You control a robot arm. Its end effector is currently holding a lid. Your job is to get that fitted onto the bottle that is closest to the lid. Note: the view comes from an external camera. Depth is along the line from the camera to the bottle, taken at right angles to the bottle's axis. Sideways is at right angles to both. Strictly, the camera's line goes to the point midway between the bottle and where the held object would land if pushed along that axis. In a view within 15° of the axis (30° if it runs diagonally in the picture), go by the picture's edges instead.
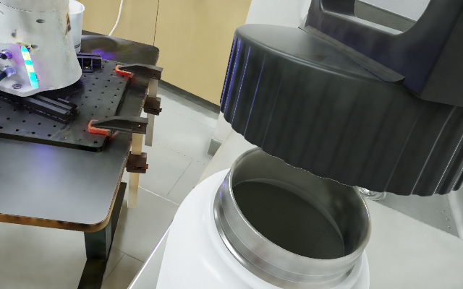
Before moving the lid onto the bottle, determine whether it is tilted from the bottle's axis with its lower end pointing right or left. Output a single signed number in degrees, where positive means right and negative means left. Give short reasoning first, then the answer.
Lower end at (335, 126)
30 mm back along its center line: (374, 19)
If it were straight, that would be at (390, 27)
The difference has a component of 19.4 px left
At about 4.2 px/mm, that's 19.4 / 4.2 = 4.6 mm
Its top leans asin(4.6 / 30) = 9° that way, so its lower end points right
=> 9
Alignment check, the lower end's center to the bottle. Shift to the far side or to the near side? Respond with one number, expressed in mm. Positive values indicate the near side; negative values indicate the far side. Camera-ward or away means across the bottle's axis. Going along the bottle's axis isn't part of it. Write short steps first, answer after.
Lower end at (335, 126), bottle at (300, 193)
Gap along the axis ≈ 36.8 mm
Pushed straight on, it lands at (290, 205)
Its miss has a component of 15.5 px to the near side
Scale that way ≈ 1.81 px/mm
Offset = 15.5 / 1.81 = 8.6 mm
=> -8.6
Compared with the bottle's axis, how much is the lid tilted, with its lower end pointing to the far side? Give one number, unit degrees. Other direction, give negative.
-10
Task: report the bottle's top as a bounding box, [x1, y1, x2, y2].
[228, 144, 373, 263]
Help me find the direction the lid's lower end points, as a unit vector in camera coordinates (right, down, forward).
[-0.19, 0.88, 0.44]
